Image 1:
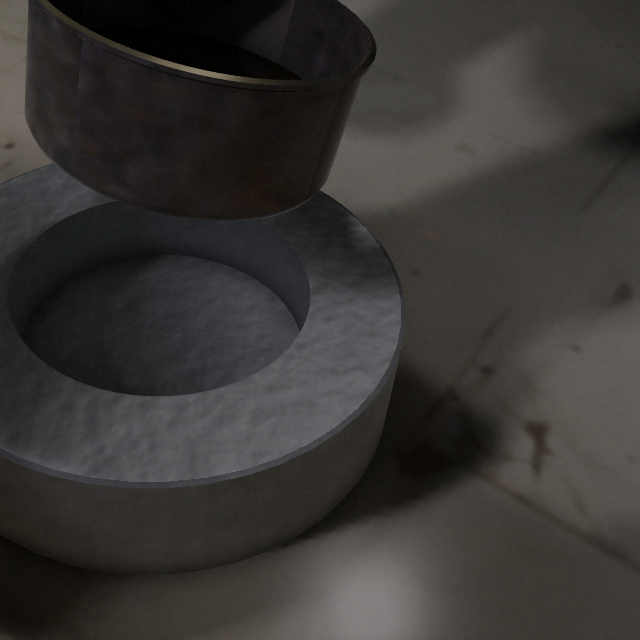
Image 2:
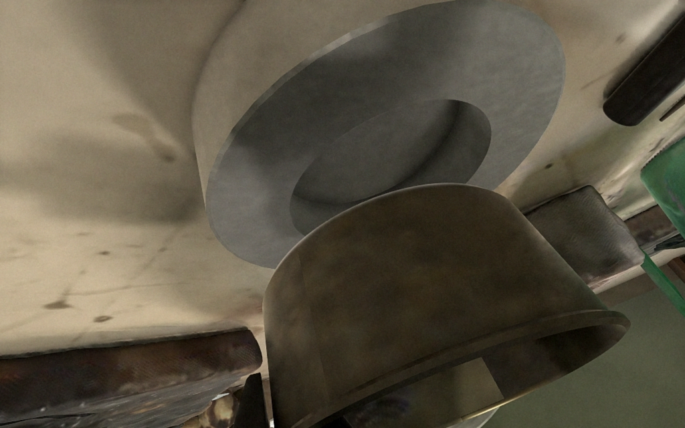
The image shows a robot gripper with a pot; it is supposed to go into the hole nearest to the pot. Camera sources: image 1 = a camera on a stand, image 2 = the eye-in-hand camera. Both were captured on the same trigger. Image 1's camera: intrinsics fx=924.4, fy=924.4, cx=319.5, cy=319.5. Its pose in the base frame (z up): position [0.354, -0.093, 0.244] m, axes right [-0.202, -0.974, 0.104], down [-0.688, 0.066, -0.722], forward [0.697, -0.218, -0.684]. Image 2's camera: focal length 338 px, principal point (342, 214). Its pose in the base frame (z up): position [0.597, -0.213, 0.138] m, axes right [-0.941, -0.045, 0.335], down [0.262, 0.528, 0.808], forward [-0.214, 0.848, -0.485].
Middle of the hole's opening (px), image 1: (162, 285)
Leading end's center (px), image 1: (181, 142)
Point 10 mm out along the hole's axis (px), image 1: (162, 257)
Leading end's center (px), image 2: (391, 273)
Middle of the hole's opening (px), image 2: (392, 187)
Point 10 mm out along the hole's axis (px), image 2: (402, 207)
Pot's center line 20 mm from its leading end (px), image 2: (417, 334)
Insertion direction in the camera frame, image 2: [-0.34, -0.81, 0.49]
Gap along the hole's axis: 34.9 mm
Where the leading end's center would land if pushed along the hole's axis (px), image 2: (352, 187)
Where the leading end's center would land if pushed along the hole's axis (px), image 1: (181, 244)
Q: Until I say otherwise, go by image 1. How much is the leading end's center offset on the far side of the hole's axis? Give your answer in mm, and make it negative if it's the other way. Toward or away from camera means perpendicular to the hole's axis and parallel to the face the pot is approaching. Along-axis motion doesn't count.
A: 17.6
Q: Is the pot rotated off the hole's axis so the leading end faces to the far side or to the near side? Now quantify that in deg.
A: 5° to the near side
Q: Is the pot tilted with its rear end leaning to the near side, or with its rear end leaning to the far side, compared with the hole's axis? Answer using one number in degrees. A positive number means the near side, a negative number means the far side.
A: -5
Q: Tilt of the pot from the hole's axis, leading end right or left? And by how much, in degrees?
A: 9° left
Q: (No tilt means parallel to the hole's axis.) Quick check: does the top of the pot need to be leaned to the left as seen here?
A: Yes.
